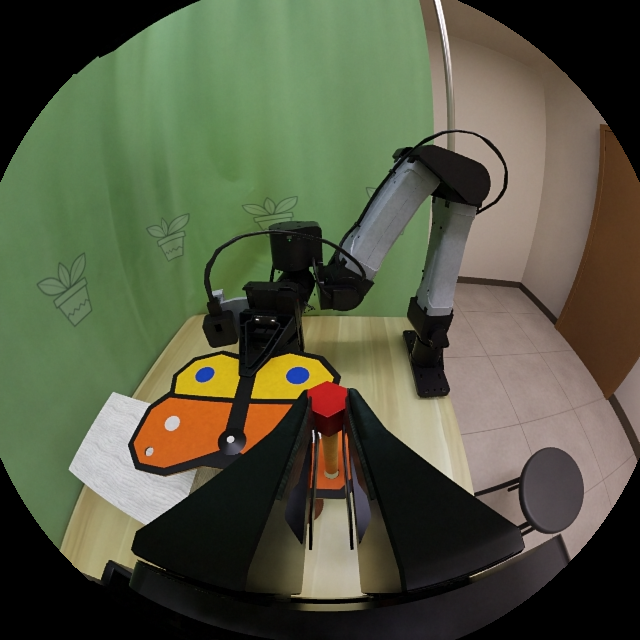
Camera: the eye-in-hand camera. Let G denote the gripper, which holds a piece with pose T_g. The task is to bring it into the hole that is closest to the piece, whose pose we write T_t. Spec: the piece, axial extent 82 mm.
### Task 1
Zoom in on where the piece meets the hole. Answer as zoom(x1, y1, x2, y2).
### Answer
zoom(270, 430, 370, 530)
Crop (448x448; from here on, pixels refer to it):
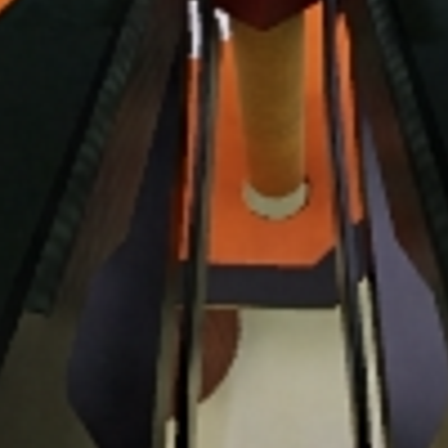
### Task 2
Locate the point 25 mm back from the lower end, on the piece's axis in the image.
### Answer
(272, 114)
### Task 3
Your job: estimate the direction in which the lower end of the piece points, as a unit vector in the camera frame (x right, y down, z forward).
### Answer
[0.06, 0.81, 0.58]
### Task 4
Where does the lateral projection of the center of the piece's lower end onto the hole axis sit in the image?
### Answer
(275, 166)
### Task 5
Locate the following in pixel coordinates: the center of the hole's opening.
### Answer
(275, 189)
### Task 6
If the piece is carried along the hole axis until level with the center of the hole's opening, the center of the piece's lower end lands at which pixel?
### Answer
(276, 199)
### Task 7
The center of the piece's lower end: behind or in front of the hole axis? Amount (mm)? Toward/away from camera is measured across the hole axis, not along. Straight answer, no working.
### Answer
in front, 1.6 mm
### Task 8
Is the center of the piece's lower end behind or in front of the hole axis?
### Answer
in front
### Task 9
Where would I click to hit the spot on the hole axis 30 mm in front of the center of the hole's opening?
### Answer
(274, 121)
